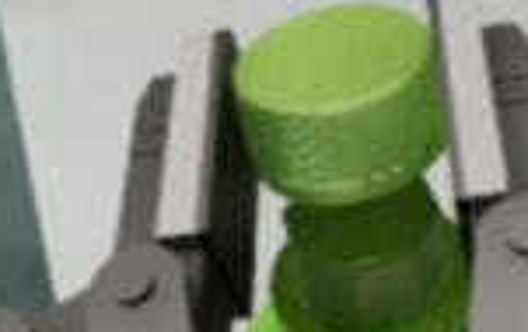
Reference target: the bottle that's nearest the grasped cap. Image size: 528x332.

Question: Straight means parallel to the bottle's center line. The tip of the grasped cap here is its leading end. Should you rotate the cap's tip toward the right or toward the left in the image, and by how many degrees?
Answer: Toward the left, 2.4°

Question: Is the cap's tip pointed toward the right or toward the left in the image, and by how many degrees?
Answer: Toward the right, 2.4°

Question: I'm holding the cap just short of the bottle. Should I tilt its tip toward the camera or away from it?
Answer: Away from the camera.

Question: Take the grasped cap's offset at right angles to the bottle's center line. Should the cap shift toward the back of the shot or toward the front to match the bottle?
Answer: Toward the front

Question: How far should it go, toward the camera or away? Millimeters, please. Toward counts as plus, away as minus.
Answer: +4.4 mm
